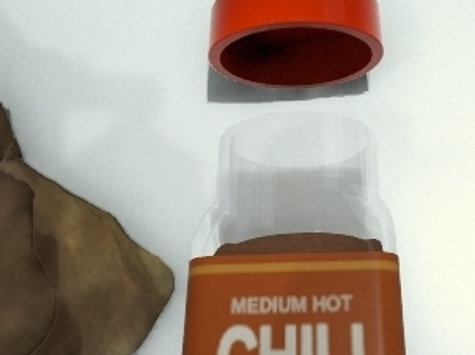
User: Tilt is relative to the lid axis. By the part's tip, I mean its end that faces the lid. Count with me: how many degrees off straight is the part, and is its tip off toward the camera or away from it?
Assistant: 5.9 degrees, away from the camera.
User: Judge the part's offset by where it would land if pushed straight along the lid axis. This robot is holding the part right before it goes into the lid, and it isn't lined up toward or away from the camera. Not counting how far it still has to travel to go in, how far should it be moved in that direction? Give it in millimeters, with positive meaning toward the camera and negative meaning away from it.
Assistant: +3 mm
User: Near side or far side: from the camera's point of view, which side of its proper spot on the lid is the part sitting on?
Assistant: Far side
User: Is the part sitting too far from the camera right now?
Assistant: Yes
